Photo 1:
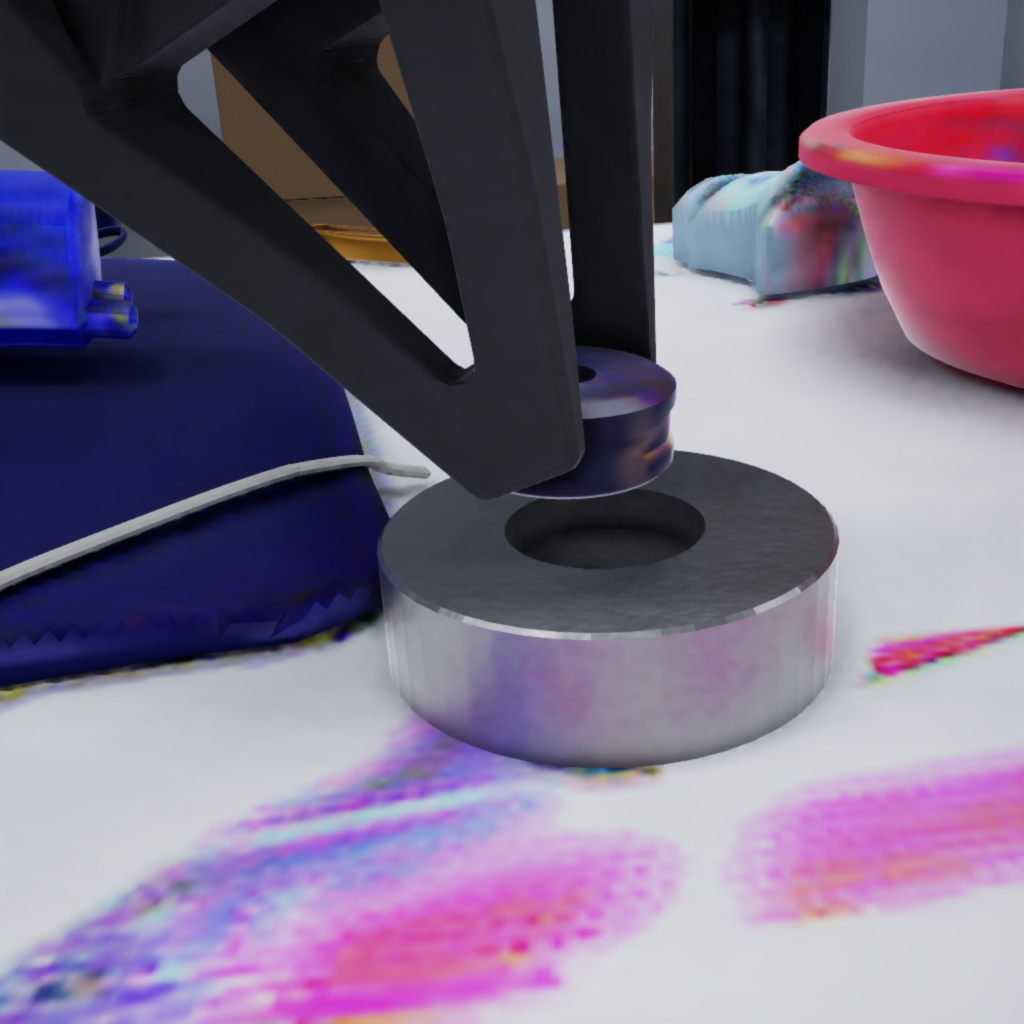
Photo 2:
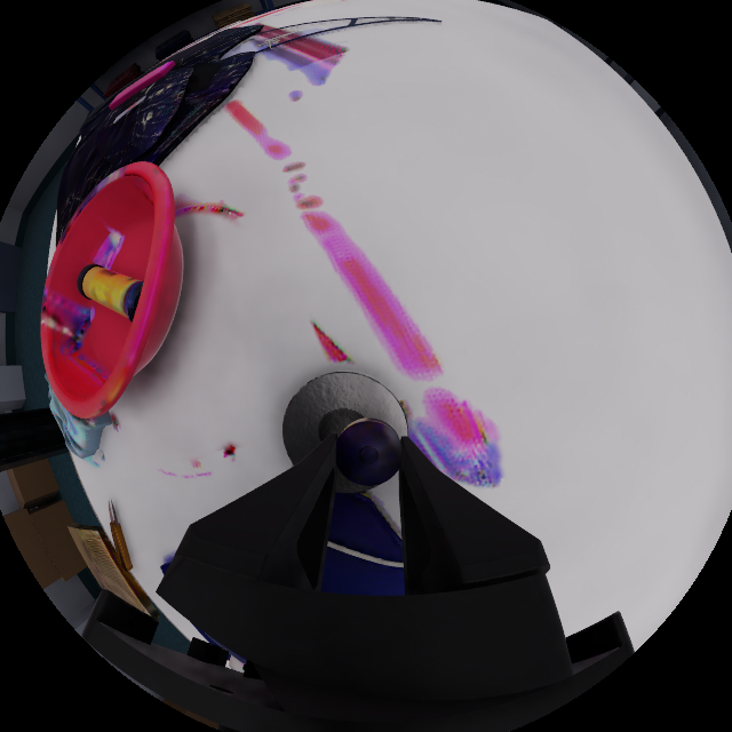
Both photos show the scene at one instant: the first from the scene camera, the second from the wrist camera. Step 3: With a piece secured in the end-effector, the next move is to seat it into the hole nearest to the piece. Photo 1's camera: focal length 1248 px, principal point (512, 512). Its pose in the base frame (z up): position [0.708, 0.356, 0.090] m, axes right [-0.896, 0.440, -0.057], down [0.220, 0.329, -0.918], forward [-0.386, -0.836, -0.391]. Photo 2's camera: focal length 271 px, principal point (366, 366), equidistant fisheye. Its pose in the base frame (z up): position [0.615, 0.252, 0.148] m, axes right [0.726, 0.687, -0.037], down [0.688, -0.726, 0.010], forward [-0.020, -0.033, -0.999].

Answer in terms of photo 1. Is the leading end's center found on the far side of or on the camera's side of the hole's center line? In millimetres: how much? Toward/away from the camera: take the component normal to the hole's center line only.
camera's side, 11.9 mm
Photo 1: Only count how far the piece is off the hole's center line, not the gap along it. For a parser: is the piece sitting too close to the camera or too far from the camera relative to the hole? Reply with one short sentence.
It is too close to the camera.
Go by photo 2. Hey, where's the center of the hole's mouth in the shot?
(343, 436)
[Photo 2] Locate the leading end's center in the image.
(369, 448)
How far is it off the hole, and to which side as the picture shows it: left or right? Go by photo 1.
5.0 mm to the left
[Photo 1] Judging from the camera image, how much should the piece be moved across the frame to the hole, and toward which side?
5.0 mm toward the right
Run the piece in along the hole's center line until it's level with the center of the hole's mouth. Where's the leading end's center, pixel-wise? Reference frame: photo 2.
(369, 438)
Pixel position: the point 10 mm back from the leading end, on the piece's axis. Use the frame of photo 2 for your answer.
(368, 454)
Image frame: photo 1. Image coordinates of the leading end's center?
(564, 459)
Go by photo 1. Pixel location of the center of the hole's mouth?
(604, 525)
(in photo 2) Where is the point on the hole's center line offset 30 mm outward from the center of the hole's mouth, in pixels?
(334, 456)
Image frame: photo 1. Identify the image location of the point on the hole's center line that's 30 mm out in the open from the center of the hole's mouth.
(597, 316)
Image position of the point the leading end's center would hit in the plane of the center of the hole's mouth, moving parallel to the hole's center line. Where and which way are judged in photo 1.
(568, 562)
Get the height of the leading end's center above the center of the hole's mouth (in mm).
14.7 mm
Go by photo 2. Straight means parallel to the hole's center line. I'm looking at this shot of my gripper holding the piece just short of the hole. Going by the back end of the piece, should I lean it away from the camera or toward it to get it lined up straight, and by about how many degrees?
Away from the camera, 2.6°
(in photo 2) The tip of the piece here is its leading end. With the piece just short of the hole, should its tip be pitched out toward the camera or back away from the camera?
Out toward the camera
